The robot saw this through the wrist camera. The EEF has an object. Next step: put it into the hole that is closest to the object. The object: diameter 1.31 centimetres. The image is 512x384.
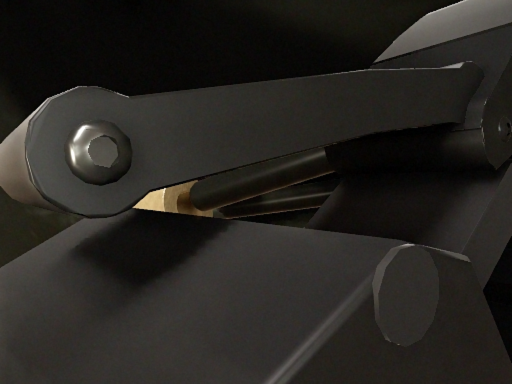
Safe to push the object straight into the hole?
No. Shift the object 3.0 mm down in the image and 1.8 mm away from the camera. Then push it straight in.

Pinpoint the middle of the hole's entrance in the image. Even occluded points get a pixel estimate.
[189, 207]

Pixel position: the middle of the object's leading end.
[199, 197]

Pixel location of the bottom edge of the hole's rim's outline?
[195, 225]

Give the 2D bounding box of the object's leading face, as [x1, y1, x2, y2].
[188, 183, 209, 212]

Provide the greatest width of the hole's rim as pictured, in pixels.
36 px

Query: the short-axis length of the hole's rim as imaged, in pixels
24 px

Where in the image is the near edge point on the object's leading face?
[189, 200]

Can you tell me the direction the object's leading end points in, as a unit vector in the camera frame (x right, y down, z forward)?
[-0.79, 0.25, 0.56]

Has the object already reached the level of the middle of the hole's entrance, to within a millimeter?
No

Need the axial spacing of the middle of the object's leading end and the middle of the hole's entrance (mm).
8.3 mm

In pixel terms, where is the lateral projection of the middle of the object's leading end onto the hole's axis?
[203, 203]

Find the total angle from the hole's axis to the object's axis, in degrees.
2 degrees
